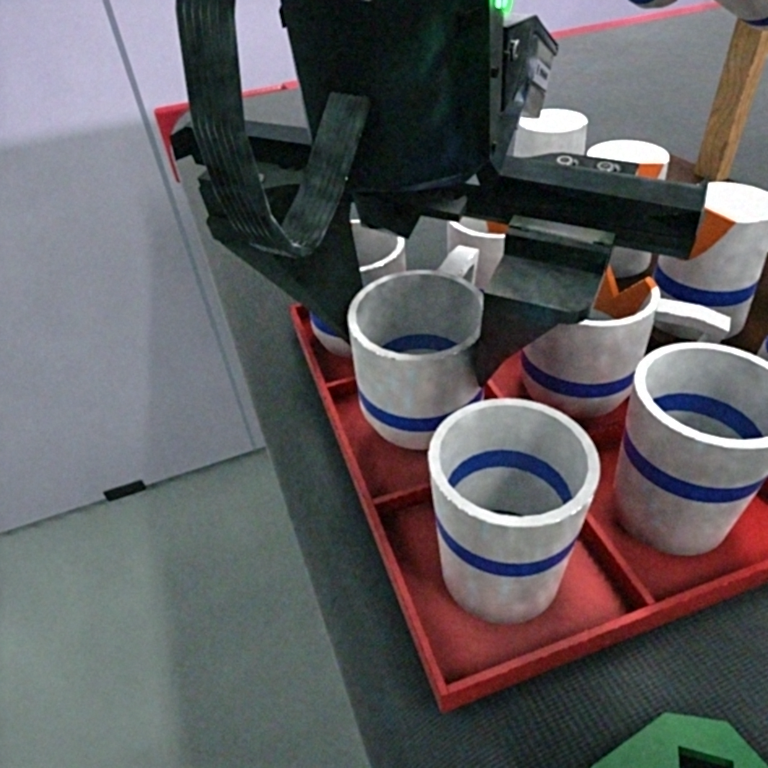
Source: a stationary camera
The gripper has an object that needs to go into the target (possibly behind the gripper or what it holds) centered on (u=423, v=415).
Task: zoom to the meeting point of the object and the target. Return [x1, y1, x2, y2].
[240, 200, 650, 610]
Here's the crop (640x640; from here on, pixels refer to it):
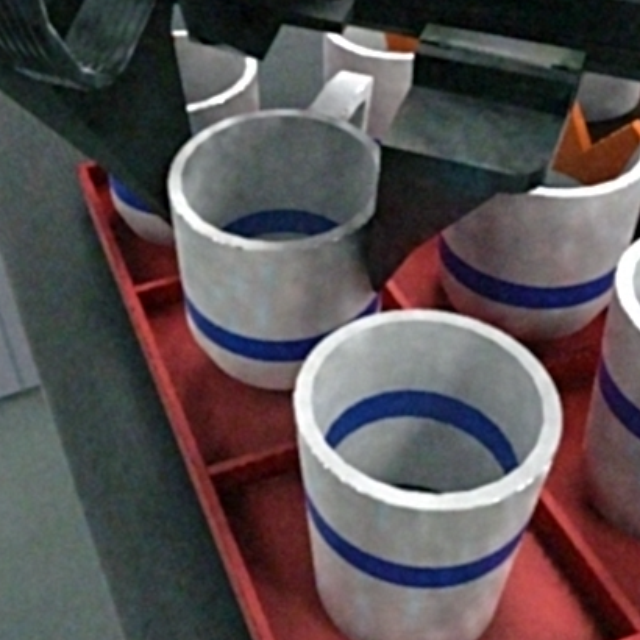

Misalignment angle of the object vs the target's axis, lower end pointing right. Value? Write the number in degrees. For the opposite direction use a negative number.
0

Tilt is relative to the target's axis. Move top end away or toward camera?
away

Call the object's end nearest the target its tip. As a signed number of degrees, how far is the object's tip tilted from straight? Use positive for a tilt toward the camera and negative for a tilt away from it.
-4°
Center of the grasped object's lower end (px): (283, 325)
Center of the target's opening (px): (285, 335)
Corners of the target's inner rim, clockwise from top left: (134, 291), (348, 232), (460, 386), (205, 467)
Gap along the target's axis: 5 mm
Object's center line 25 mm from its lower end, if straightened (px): (280, 261)
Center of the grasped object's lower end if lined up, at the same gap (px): (285, 322)
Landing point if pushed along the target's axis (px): (284, 338)
